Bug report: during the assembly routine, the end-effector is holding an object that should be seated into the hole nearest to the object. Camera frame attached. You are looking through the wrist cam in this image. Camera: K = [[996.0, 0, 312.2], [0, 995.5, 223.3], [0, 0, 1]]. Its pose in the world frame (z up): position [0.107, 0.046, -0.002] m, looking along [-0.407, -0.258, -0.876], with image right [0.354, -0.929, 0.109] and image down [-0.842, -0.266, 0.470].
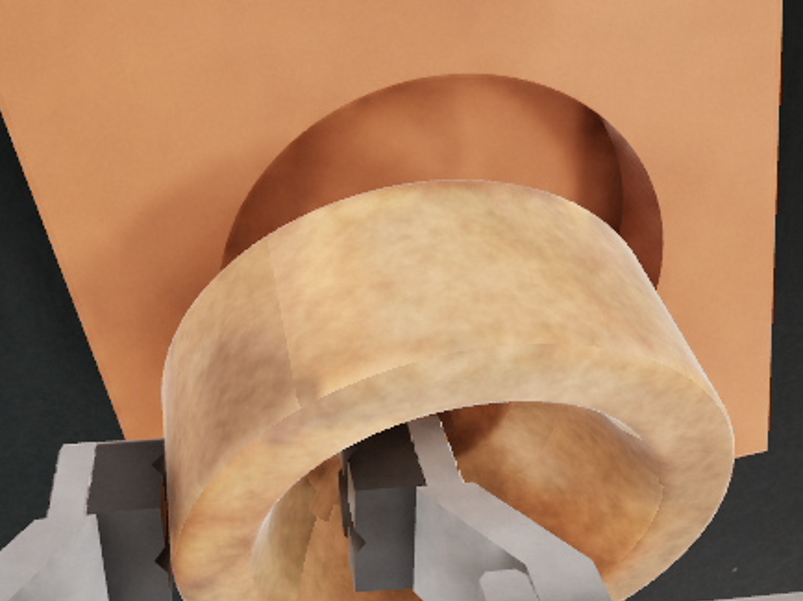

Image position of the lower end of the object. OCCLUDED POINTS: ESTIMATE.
(407, 367)

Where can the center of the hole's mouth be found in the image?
(444, 287)

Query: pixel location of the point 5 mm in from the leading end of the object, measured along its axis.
(415, 391)

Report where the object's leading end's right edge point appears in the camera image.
(643, 288)

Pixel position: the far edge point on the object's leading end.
(460, 491)

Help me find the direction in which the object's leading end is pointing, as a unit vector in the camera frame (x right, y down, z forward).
[-0.16, -0.65, 0.75]

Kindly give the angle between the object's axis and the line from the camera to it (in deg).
51

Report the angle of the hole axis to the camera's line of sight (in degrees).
35

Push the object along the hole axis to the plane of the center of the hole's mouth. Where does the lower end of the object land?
(386, 302)

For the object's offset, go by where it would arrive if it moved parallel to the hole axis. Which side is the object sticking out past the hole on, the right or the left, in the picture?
left

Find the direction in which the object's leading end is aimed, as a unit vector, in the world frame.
[0.18, 0.12, -0.98]

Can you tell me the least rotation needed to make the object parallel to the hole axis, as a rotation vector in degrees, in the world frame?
[-7, 11, 0]

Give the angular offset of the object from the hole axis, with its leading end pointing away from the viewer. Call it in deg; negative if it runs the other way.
-13

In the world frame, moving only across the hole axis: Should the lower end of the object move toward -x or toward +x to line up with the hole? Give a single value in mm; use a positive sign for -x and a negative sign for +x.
-5.9

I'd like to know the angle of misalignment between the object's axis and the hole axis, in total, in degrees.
13
